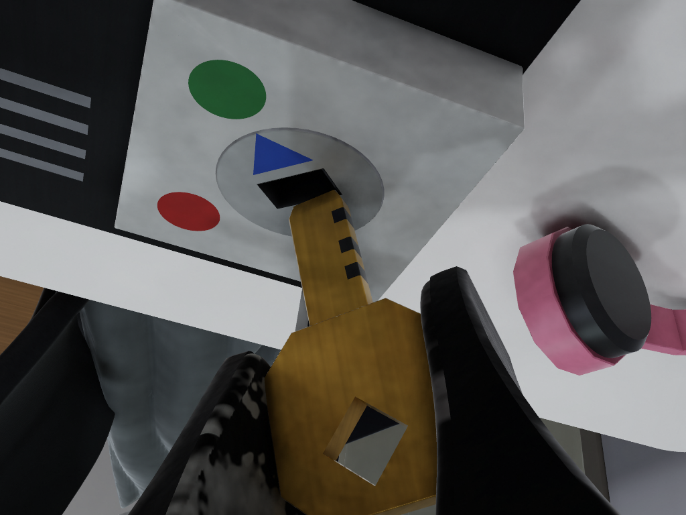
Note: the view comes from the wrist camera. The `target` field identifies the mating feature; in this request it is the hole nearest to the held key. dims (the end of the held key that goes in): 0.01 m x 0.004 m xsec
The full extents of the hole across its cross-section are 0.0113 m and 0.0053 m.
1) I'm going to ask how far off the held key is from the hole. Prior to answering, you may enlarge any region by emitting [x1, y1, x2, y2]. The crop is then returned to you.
[150, 150, 400, 400]
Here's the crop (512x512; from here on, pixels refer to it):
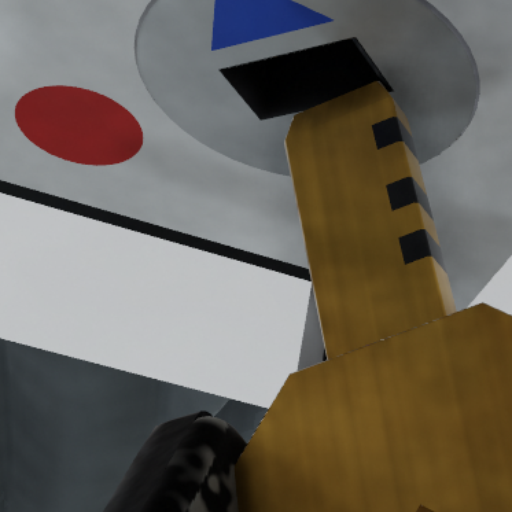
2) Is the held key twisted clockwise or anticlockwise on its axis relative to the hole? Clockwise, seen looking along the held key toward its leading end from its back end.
Clockwise
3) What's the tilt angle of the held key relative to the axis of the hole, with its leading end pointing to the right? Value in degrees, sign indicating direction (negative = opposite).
-18
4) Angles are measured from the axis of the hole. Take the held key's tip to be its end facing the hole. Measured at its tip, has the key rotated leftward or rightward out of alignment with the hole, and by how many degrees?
Leftward, 18°
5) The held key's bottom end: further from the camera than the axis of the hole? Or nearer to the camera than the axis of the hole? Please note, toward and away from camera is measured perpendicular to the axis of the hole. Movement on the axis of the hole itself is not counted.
Nearer
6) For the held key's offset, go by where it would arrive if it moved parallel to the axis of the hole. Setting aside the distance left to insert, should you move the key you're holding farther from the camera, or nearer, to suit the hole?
Farther
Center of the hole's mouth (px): x=306, y=80
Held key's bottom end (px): x=339, y=101
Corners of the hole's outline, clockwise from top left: x=228, y=72, x=352, y=43, x=383, y=87, x=263, y=114
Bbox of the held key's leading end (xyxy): [284, 72, 394, 129]
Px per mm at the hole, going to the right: 11.6
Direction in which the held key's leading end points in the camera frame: [-0.20, -0.83, 0.52]
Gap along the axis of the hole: 2 mm
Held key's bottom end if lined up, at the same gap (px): x=302, y=101
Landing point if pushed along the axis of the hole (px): x=343, y=80
